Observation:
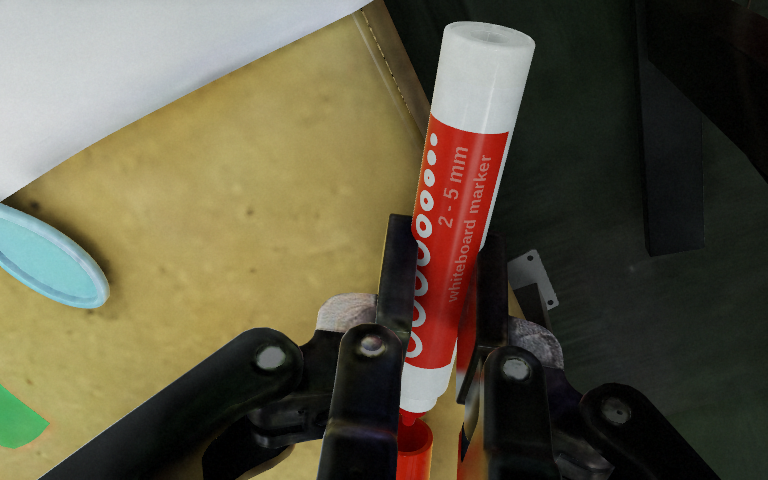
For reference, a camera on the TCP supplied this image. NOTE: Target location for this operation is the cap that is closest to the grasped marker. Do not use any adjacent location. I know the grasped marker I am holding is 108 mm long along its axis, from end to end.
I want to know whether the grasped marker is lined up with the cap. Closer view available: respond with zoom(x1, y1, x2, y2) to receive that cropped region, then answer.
zoom(290, 270, 500, 480)
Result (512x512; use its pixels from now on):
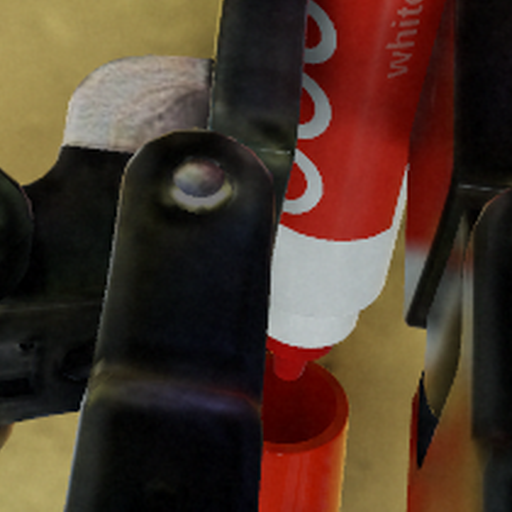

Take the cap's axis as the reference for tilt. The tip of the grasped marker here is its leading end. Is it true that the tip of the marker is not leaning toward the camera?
Yes

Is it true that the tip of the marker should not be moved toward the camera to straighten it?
No

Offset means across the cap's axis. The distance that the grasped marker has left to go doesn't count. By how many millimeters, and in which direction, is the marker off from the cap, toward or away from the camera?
2.2 mm toward the camera

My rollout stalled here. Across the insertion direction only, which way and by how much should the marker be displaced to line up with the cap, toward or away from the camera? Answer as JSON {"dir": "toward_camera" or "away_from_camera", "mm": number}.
{"dir": "away_from_camera", "mm": 2.2}

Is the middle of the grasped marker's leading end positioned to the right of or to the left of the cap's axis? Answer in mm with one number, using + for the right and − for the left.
0.6

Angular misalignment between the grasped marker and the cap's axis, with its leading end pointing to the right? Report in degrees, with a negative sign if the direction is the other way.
-4

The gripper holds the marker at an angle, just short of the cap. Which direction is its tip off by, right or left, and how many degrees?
Left, 4 degrees
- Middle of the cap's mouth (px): (279, 400)
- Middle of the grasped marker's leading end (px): (287, 370)
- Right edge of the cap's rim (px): (337, 408)
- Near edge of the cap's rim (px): (274, 443)
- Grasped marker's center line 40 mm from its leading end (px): (347, 90)
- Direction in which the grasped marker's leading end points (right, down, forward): [-0.13, 0.85, 0.51]
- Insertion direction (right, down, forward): [-0.07, 0.87, 0.48]
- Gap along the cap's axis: 6.9 mm
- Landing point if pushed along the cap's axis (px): (282, 414)
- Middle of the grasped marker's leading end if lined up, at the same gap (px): (284, 355)
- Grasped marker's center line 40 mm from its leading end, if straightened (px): (322, 79)
